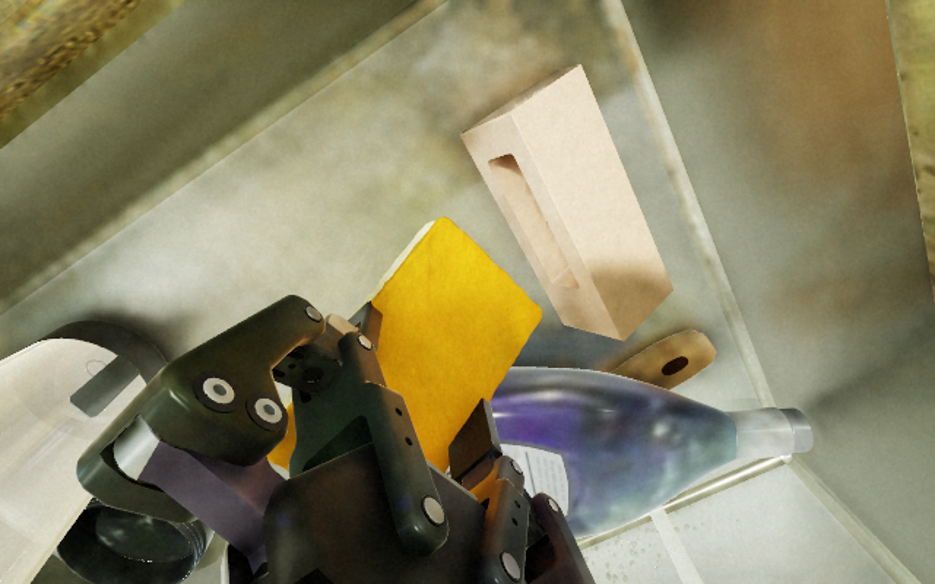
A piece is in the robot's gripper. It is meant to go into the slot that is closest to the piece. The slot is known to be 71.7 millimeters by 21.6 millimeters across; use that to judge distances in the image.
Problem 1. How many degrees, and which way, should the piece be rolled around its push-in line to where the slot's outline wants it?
5° clockwise.

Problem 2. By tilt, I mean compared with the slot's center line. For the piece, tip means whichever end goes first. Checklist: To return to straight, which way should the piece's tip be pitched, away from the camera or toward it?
The tip should be pitched 2° toward the camera.

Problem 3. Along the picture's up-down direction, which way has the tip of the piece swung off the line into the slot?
Upward

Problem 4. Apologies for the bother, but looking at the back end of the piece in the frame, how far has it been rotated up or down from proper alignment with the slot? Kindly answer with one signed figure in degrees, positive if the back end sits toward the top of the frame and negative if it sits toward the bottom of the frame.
-14°

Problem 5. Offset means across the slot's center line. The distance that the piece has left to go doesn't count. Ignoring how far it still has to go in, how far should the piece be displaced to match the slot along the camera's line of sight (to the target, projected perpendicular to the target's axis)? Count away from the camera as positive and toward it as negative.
-11.2 mm

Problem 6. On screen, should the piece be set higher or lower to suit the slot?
higher

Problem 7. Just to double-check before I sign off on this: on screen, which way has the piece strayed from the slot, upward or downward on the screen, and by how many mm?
Downward, 1.3 mm
